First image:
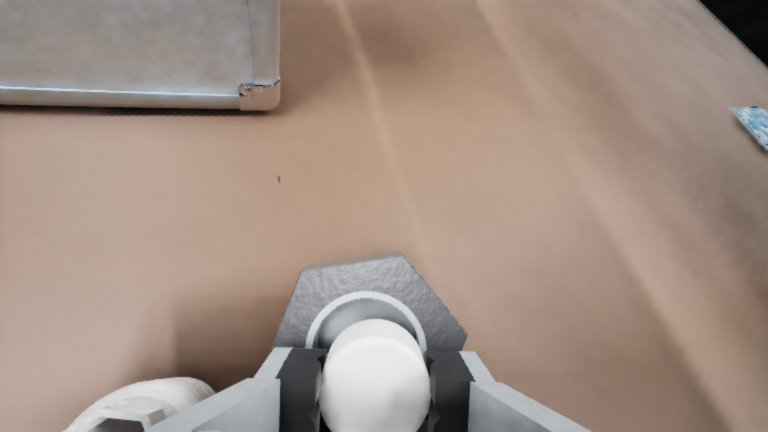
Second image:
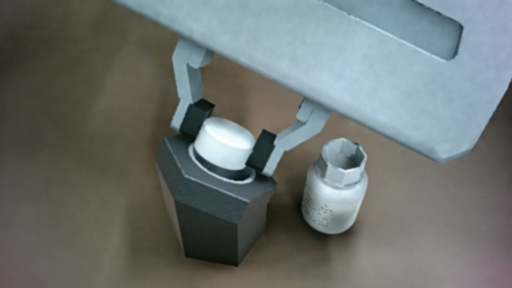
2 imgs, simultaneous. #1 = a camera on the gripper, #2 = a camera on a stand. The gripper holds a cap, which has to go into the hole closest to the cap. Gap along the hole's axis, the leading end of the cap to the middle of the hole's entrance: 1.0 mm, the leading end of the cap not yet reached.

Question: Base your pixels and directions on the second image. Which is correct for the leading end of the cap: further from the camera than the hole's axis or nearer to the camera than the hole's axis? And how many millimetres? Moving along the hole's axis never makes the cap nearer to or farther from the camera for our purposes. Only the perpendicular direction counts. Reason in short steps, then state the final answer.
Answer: The second image: leading end at (220, 154), hole at (222, 160)
The first image: leading end at (374, 366), hole at (366, 352)
Let g be the gap along the axis, d the offset away from the second image's camera, and s the offset to the right in the second image
s ≈ -2.6 mm
In the second image it looks 2.8 mm out along the axis: 0.9 g + 0.44 d = 2.8
In the first image it looks 3.8 mm out along the axis: 0.42 g + 0.9 d + 0.13 s = 3.8
Solving: g = 1.1 mm, d = 4.1 mm
Answer: Further, 4.1 mm
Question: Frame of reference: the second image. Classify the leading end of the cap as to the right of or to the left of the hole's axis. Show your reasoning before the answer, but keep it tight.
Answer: Leading end at (220, 154), hole at (222, 160)
Gap along the axis ≈ 1.0 mm
Pushed straight in, it lands at (219, 155)
Its miss has a component of 5.0 px to the left
Scale that way ≈ 1.92 px/mm
Offset = 5.0 / 1.92 = 2.6 mm
Answer: Left
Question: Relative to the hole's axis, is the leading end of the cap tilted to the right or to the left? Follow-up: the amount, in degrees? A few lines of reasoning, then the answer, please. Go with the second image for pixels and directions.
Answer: Leading end at (220, 154)
10 mm back along its center line: (228, 138)
If it were straight, that would be at (228, 138)
The difference has a component of 0.3 px to the left
At about 1.94 px/mm, that's 0.3 / 1.94 = 0.2 mm
Its back end leans asin(0.2 / 10) = 1° that way, so its leading end points to the right
Answer: Right, 1 deg
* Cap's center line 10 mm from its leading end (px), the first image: (374, 386)
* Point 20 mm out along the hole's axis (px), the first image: (362, 390)
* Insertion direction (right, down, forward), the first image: [-0.02, 0.01, 1.00]
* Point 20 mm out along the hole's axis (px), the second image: (238, 128)
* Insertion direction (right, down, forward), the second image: [-0.43, 0.82, 0.38]
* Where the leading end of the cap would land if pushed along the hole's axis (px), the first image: (375, 365)
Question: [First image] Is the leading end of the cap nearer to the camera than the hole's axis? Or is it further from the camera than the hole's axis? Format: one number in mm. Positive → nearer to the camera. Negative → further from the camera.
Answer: -3.8
